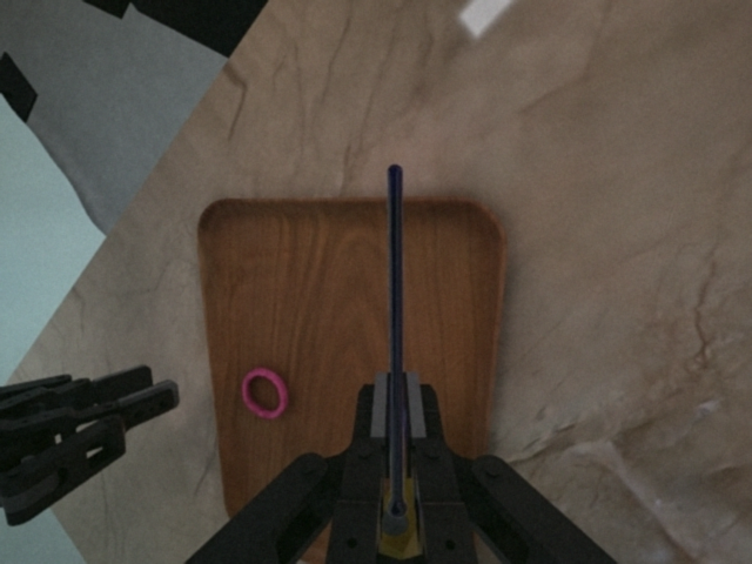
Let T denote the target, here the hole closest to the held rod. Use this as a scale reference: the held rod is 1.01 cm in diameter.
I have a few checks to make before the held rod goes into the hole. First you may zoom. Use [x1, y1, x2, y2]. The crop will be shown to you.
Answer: [340, 424, 480, 564]
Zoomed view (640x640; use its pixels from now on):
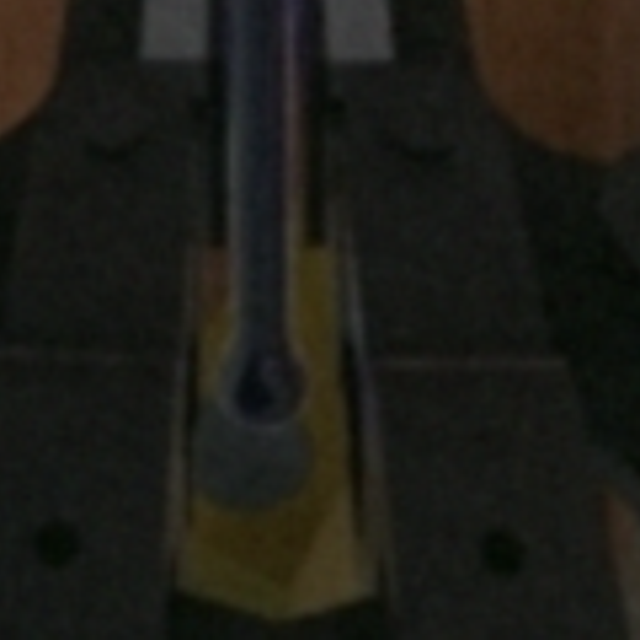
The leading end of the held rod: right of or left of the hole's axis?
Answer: Right
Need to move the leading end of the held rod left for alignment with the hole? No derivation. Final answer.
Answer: Yes
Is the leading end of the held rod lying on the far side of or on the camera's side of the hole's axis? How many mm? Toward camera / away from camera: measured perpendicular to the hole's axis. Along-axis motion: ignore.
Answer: 9.1 mm to the camera's side
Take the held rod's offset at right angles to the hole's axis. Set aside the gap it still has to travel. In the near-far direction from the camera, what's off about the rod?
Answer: It's too near the camera.
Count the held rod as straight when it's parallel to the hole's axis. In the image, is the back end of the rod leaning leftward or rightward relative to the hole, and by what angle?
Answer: Leftward, 2°
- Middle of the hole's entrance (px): (243, 448)
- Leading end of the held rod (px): (262, 409)
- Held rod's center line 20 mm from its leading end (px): (261, 246)
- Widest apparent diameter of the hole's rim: 129 px
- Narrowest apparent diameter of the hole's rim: 112 px
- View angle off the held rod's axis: 45 degrees
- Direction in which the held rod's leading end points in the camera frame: [0.02, 0.98, 0.21]
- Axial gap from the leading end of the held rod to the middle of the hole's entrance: 14.8 mm
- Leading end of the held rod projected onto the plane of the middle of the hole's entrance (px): (258, 523)
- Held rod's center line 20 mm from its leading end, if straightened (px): (269, 248)
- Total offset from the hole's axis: 9.3 mm
